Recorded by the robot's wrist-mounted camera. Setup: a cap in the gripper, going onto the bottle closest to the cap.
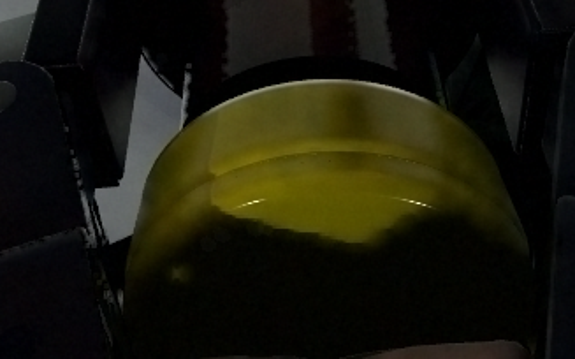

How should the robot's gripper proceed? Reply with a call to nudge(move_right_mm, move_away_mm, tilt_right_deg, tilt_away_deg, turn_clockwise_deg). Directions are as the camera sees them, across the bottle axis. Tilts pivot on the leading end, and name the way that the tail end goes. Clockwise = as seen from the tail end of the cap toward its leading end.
nudge(-0.3, 0.7, 0, 7, 0)
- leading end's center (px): (321, 221)
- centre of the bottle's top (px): (315, 152)
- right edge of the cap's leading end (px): (504, 210)
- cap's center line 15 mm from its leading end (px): (331, 342)
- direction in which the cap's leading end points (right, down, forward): [0.00, -0.55, 0.83]
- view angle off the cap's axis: 48°
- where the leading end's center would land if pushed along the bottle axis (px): (317, 149)
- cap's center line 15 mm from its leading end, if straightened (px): (330, 353)
